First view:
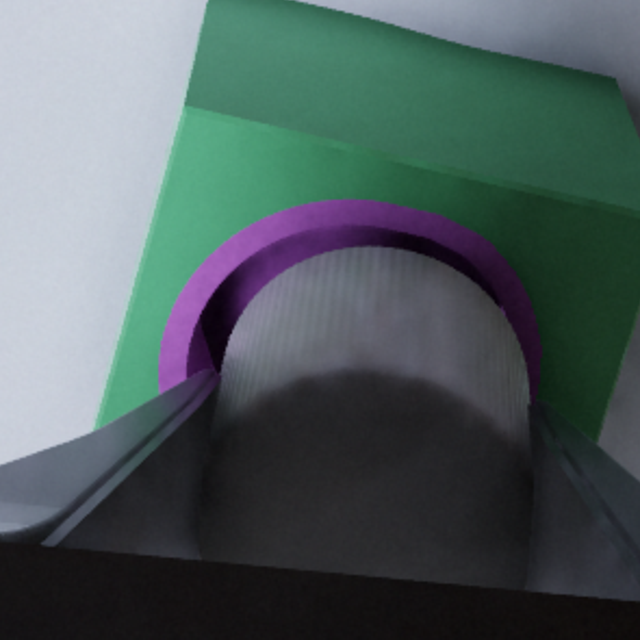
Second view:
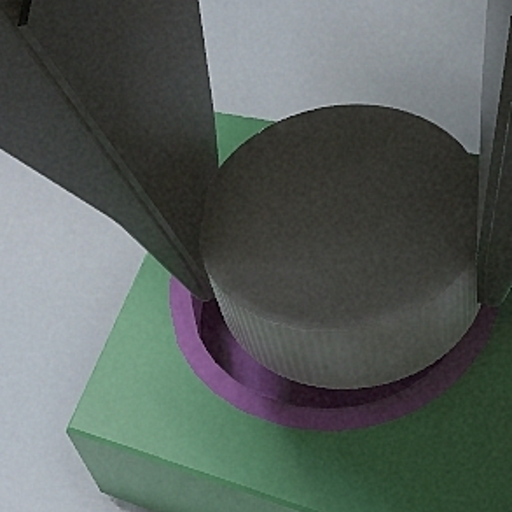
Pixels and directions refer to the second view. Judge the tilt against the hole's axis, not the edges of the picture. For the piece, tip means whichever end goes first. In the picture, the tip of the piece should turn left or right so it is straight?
left
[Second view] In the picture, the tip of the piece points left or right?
right
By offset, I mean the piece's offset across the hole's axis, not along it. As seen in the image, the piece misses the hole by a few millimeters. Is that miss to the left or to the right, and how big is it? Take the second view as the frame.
To the right, 3.6 mm
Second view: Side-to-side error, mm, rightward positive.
3.6 mm
